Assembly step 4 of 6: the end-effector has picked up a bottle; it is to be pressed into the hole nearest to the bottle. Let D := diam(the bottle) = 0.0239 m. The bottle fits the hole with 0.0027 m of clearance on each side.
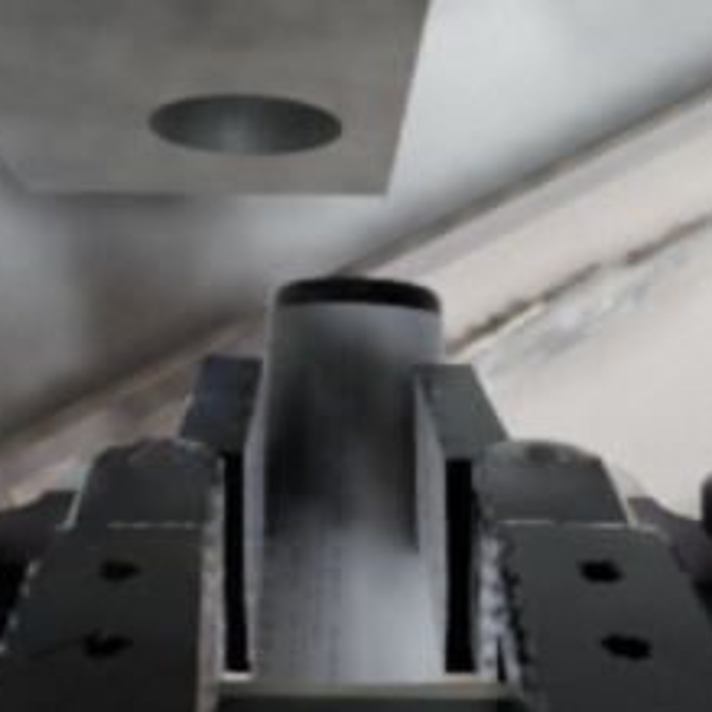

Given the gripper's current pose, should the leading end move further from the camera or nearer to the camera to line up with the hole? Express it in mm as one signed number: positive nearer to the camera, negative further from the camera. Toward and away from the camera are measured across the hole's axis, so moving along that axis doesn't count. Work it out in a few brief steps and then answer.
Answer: Leading end at (356, 289), hole at (245, 127)
Gap along the axis ≈ 25.8 mm
Pushed straight in, it lands at (357, 110)
Its miss has a component of 19.8 px nearer to the camera
Scale that way ≈ 2.16 px/mm
Offset = 19.8 / 2.16 = 9.2 mm
Final answer: -9.2

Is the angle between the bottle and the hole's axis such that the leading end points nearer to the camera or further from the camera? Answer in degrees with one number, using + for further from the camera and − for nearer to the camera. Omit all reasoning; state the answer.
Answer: 0

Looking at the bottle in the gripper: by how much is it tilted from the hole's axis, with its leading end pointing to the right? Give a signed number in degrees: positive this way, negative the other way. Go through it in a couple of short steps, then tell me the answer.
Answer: Leading end at (356, 289)
30 mm back along its center line: (350, 520)
If it were straight, that would be at (354, 521)
The difference has a component of 4.2 px to the left
At about 7.76 px/mm, that's 4.2 / 7.76 = 0.5 mm
Its back end leans asin(0.5 / 30) = 1° that way, so its leading end points to the right
Final answer: 1
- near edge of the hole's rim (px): (241, 94)
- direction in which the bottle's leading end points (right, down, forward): [0.04, -0.96, 0.28]
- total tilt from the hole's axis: 1 degree
